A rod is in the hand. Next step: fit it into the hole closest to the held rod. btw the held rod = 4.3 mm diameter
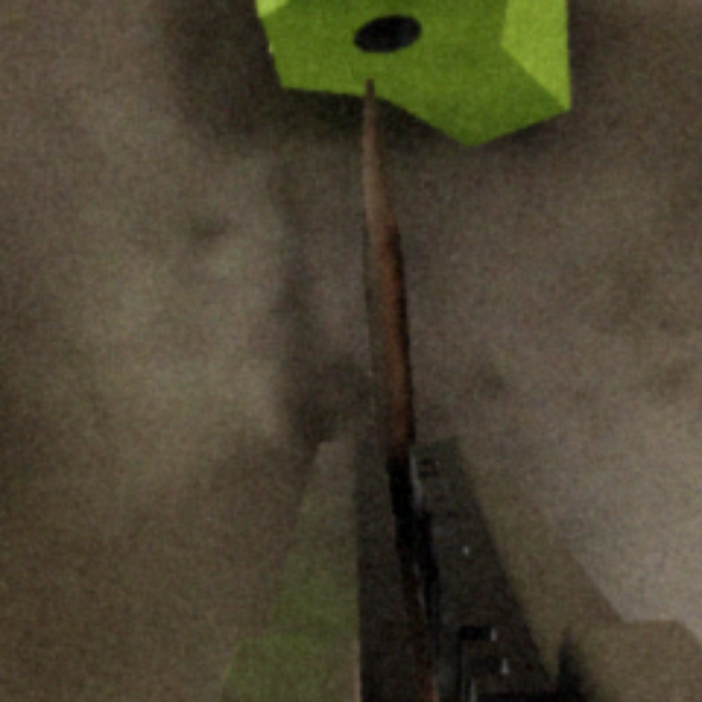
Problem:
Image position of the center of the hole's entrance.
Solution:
(387, 35)
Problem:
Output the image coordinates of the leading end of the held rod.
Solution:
(369, 81)
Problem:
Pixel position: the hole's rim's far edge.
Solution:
(388, 50)
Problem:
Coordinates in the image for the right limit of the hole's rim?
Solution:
(417, 30)
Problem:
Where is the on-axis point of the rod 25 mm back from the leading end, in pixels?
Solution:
(389, 349)
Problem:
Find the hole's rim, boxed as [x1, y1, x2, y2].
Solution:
[358, 17, 416, 51]
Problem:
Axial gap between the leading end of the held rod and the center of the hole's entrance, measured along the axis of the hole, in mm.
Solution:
2.8 mm
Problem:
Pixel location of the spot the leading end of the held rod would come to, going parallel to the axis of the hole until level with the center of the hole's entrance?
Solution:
(366, 49)
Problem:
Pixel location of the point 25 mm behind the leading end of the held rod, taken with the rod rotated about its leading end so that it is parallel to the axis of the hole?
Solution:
(391, 349)
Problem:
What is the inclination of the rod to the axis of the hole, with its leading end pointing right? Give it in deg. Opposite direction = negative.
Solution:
1
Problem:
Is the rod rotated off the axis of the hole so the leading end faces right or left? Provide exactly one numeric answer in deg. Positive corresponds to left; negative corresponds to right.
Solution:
-1
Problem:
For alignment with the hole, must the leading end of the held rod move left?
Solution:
no
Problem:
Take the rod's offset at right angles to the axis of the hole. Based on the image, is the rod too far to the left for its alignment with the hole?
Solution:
Yes
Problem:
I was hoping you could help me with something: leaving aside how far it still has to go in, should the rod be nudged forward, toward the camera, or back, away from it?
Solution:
forward
